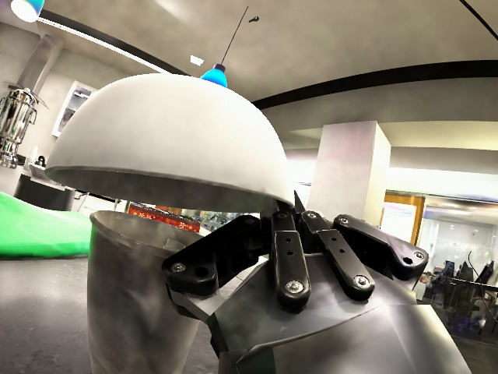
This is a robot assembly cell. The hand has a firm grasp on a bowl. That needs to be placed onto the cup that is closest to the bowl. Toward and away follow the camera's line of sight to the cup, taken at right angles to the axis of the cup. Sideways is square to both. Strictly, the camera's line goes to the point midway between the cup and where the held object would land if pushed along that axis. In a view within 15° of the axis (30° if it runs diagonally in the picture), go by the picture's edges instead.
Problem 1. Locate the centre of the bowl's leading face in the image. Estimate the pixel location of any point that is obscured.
(168, 200)

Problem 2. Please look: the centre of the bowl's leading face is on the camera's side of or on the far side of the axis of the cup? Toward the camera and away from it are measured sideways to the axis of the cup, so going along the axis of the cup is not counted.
Far side

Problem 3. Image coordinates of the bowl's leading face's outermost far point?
(167, 207)

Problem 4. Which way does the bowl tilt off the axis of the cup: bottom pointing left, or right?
Right

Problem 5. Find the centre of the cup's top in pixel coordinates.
(159, 230)

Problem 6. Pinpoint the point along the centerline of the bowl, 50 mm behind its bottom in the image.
(178, 133)

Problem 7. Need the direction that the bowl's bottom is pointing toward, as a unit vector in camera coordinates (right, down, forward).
[-0.08, 0.98, -0.18]

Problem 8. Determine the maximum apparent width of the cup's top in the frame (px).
143 px

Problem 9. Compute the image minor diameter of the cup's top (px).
27 px

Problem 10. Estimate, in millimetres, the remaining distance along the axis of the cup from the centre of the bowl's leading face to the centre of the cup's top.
19.7 mm

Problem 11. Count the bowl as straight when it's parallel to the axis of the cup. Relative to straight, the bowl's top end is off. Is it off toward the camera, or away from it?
away

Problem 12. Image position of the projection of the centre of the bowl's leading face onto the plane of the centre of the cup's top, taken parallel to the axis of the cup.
(160, 227)
